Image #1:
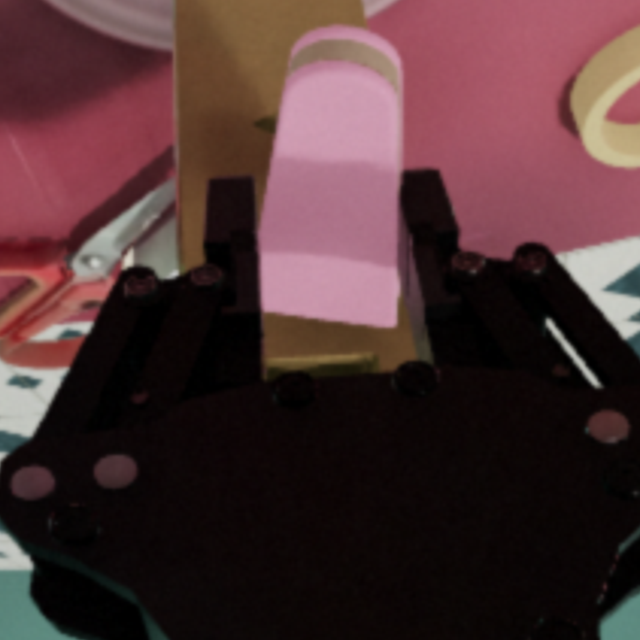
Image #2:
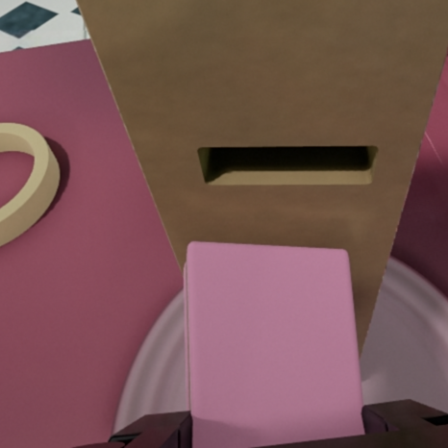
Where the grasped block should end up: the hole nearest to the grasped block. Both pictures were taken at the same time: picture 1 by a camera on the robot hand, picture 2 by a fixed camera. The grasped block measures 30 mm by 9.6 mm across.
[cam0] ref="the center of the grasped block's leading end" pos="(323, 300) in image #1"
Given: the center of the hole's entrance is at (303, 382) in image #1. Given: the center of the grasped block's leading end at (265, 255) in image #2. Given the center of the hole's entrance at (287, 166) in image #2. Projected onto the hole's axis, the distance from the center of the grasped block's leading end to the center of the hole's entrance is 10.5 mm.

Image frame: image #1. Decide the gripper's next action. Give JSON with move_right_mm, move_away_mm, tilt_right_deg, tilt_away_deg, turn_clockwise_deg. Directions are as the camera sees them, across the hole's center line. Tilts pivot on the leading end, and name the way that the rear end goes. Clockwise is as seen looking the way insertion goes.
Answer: {"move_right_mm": 0.3, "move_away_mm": -14.6, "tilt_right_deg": 3, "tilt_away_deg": 3, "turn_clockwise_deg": -14}
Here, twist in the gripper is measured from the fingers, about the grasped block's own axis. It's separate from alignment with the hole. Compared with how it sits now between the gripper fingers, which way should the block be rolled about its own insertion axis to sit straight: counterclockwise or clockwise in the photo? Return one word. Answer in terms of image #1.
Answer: counterclockwise
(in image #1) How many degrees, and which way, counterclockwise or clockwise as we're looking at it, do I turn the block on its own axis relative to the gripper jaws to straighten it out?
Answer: 12 degrees counterclockwise
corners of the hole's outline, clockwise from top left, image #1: (221, 360), (377, 352), (385, 403), (224, 412)
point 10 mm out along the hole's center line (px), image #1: (308, 363)
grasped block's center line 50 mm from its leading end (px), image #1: (338, 167)
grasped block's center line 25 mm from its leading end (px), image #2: (272, 411)
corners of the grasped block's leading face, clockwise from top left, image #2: (188, 237), (348, 247), (333, 271), (184, 263)
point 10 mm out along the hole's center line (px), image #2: (287, 214)
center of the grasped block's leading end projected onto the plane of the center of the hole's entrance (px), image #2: (267, 206)
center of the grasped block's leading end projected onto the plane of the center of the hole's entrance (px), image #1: (317, 323)
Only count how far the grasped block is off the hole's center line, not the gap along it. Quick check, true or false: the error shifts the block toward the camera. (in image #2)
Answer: False
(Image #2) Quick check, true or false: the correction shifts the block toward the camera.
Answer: True
